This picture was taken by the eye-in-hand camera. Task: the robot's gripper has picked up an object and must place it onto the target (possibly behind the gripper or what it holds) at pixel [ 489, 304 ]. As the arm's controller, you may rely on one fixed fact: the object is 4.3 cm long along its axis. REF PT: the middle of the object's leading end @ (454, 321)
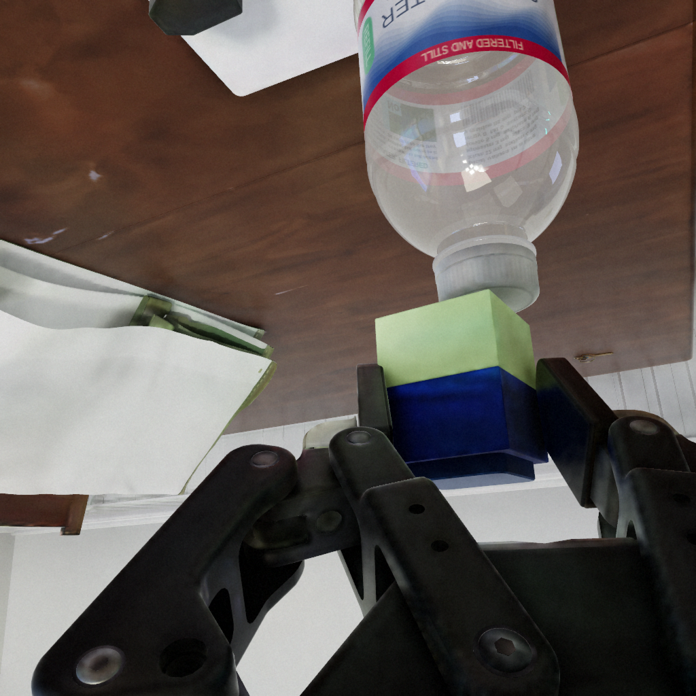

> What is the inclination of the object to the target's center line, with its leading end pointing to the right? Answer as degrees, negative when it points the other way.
0.5
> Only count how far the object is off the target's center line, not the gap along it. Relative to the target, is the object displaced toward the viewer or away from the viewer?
Toward the viewer
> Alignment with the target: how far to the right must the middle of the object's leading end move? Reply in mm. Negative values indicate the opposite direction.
10.1
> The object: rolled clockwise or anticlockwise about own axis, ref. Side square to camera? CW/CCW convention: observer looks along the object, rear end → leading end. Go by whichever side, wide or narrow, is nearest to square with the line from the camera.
Anticlockwise
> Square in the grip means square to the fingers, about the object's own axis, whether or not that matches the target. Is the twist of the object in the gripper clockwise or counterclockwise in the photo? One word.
counterclockwise
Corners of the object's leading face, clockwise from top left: (374, 318), (489, 288), (529, 324), (426, 347)
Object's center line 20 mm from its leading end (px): (461, 393)
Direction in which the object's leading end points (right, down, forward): [-0.04, -0.95, 0.32]
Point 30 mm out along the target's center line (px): (503, 408)
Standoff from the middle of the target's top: 6.0 mm
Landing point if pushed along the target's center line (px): (451, 301)
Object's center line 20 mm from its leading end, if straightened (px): (462, 393)
